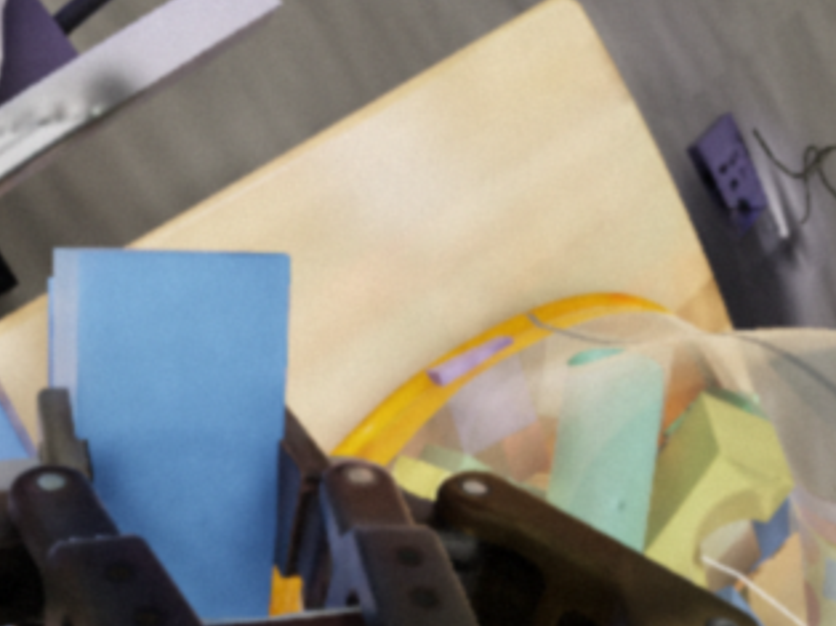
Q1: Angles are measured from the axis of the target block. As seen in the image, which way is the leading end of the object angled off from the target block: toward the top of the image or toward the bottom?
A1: top
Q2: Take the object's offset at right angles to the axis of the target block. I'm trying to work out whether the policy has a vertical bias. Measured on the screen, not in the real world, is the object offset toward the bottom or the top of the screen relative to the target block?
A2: Top
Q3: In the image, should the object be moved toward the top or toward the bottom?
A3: Bottom
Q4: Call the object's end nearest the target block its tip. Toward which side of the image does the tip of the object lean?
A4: Left
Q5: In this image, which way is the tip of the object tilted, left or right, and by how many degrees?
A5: Left, 3 degrees
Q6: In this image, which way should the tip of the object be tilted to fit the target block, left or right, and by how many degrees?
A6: Right, 3 degrees
